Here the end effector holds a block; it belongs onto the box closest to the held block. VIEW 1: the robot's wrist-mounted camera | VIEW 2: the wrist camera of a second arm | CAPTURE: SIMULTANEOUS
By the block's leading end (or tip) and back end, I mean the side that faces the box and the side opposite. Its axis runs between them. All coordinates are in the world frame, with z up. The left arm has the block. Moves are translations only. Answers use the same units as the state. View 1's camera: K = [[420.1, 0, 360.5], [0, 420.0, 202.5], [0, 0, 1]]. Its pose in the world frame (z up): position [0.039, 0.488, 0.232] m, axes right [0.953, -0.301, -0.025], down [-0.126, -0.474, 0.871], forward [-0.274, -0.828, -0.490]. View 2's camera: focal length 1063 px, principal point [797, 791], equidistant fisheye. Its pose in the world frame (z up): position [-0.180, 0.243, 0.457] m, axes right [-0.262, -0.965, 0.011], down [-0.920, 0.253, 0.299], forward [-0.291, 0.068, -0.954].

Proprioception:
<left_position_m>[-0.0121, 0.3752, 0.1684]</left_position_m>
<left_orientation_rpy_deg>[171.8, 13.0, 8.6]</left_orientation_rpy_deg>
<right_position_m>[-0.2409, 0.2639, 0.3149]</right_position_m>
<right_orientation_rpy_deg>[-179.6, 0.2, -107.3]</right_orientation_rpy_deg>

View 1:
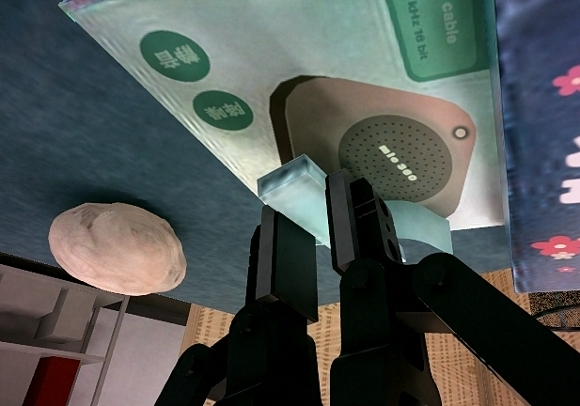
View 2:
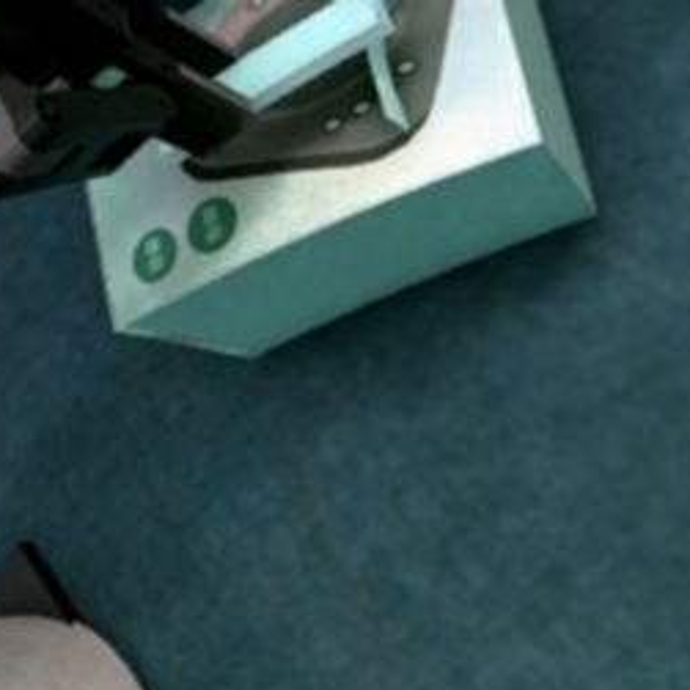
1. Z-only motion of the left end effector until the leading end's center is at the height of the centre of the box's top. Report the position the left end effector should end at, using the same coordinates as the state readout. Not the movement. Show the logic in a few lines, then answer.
Now at [-0.0121, 0.3752, 0.1684]
Move by [0.0000, 0.0000, -0.0236]
x: -0.0121 + 0.0000 = -0.0121
y: 0.3752 + 0.0000 = 0.3752
z: 0.1684 - 0.0236 = 0.1448
Answer: [-0.0121, 0.3752, 0.1448]
